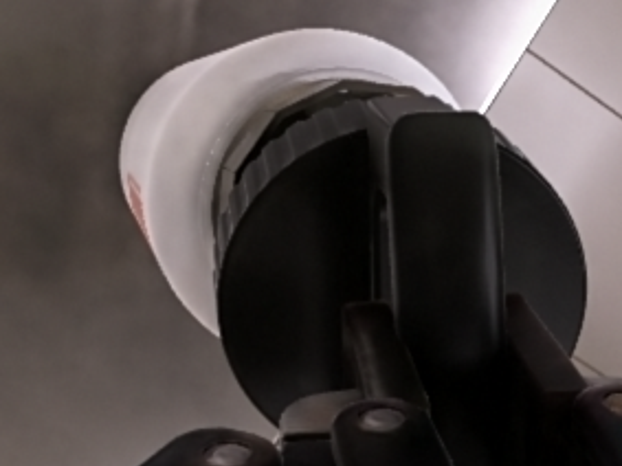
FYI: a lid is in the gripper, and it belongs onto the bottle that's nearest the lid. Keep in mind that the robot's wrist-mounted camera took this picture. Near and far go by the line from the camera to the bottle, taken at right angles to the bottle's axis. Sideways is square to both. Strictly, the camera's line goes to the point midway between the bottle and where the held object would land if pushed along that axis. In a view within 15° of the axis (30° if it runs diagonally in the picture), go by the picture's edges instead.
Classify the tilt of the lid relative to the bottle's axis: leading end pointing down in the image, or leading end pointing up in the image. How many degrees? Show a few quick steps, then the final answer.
Leading end at [385, 265]
50 mm back along its center line: [434, 375]
If it were straight, that would be at [476, 313]
The difference has a component of 74.5 px down in the image
At about 6.43 px/mm, that's 74.5 / 6.43 = 11.6 mm
Its back end leans asin(11.6 / 50) = 13° that way, so its leading end points up in the image
Final answer: Up, 13°
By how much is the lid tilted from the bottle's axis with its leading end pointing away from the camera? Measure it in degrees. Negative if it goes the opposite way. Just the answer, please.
1
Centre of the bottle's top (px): [365, 220]
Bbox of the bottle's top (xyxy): [229, 80, 495, 355]
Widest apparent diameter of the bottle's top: 276 px
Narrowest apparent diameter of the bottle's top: 263 px
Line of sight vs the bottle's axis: 17°
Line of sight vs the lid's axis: 22°
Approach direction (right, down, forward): [-0.18, -0.12, 0.98]
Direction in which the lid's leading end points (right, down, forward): [-0.05, -0.32, 0.95]
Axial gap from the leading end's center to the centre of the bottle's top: 25.7 mm
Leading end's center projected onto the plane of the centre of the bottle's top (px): [353, 248]
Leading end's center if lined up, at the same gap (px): [399, 234]
